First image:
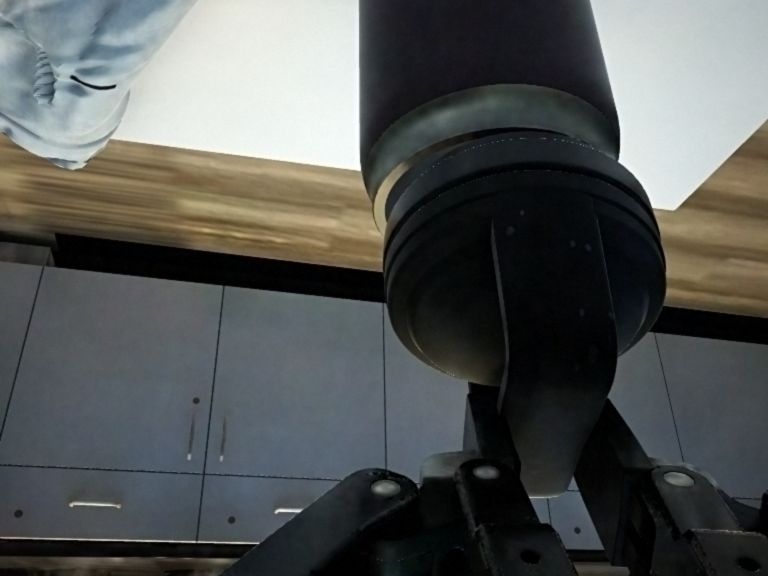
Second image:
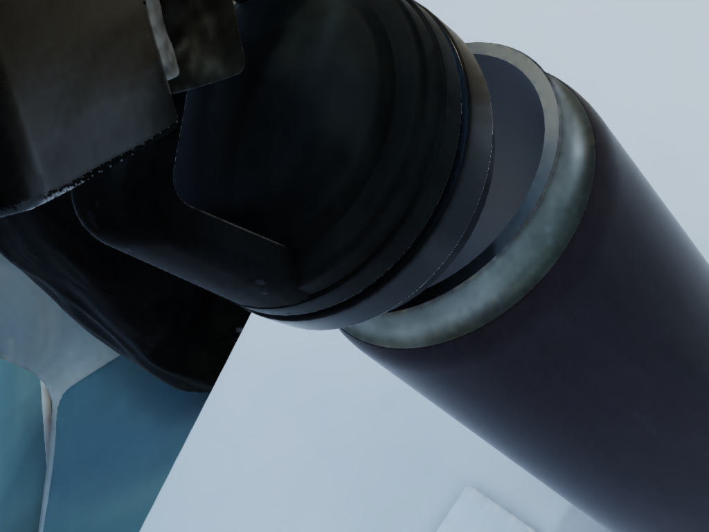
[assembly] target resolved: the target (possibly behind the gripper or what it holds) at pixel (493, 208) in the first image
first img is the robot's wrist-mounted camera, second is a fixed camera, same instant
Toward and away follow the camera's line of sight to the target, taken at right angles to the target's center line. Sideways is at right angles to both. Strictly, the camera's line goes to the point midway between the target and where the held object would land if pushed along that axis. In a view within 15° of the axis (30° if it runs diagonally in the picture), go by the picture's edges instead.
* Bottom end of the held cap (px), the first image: (512, 227)
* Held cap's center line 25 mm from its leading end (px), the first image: (520, 289)
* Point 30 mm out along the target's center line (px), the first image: (502, 290)
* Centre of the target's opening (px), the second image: (414, 171)
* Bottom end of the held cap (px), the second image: (362, 176)
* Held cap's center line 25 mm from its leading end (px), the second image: (297, 138)
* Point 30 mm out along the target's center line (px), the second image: (343, 101)
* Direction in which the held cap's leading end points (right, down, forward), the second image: [0.57, 0.26, 0.78]
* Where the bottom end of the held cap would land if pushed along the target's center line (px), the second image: (393, 205)
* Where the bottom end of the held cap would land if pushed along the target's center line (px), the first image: (508, 191)
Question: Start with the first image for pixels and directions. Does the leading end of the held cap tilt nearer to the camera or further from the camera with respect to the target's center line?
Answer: Further
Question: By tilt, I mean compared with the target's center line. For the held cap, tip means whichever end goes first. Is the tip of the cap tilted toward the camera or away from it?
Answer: away
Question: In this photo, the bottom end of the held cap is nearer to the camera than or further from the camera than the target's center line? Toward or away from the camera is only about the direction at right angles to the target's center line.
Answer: Nearer
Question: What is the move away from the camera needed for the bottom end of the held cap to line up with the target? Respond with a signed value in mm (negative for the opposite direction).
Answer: 8.3
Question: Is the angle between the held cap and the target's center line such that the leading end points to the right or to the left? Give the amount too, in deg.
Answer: 0°
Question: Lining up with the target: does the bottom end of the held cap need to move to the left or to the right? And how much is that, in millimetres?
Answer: 5.3 mm left
